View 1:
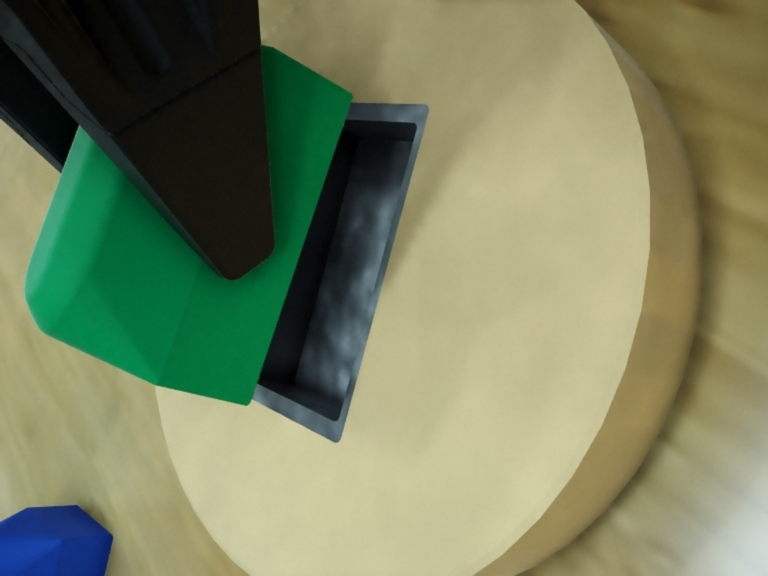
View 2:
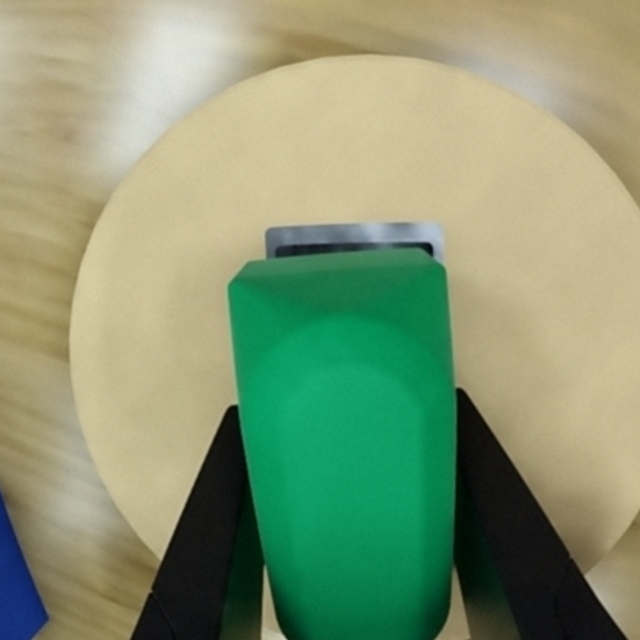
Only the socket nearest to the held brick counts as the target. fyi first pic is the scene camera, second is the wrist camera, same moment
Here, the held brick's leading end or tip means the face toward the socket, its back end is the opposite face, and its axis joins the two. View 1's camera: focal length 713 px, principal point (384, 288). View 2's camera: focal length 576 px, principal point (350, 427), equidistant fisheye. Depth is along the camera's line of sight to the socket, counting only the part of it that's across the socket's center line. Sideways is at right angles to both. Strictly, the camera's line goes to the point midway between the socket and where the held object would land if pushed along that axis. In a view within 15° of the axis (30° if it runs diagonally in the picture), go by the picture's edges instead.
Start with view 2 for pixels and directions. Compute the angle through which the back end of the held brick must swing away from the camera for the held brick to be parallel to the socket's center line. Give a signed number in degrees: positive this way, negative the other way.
-1

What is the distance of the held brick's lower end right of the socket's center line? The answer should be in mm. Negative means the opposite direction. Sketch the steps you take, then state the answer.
Leading end at (346, 421), socket at (356, 393)
Gap along the axis ≈ 17.6 mm
Pushed straight in, it lands at (358, 395)
Its miss has a component of 2.0 px right
Scale that way ≈ 4.56 px/mm
Offset = 2.0 / 4.56 = 0.4 mm
Answer: 0.4

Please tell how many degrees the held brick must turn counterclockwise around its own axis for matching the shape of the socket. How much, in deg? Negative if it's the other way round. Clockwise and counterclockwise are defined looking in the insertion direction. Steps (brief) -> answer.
Across its leading end, its midline runs from (264, 427) to (429, 414)
Matched to the socket, that would run from (264, 425) to (429, 417)
So it's rolled about 2° counterclockwise
Answer: -2

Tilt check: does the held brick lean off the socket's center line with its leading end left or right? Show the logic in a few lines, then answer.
Leading end at (346, 421)
30 mm back along its center line: (355, 506)
If it were straight, that would be at (316, 489)
The difference has a component of 42.4 px right
At about 6.95 px/mm, that's 42.4 / 6.95 = 6.1 mm
Its back end leans asin(6.1 / 30) = 12° that way, so its leading end points left
Answer: left

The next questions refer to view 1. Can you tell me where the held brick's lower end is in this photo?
(265, 241)

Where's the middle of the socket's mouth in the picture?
(326, 260)

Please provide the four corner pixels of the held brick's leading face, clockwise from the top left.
(279, 106), (355, 92), (249, 407), (188, 371)

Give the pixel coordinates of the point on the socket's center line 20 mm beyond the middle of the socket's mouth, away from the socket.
(257, 240)

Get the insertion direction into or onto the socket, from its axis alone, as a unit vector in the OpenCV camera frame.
[0.66, 0.17, 0.73]

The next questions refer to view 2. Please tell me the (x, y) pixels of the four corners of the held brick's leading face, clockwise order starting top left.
(242, 261), (424, 247), (429, 548), (284, 560)

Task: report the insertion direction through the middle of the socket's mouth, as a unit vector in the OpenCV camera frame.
[0.14, -0.34, 0.93]

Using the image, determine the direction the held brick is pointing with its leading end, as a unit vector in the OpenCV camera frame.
[-0.05, -0.42, 0.91]

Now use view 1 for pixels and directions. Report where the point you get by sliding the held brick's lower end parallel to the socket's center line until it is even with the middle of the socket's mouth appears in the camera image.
(326, 258)

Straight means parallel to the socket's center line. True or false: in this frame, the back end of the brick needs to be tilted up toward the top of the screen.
False

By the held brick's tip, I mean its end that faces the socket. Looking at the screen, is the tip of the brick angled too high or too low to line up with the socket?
Too low

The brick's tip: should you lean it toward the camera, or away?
away
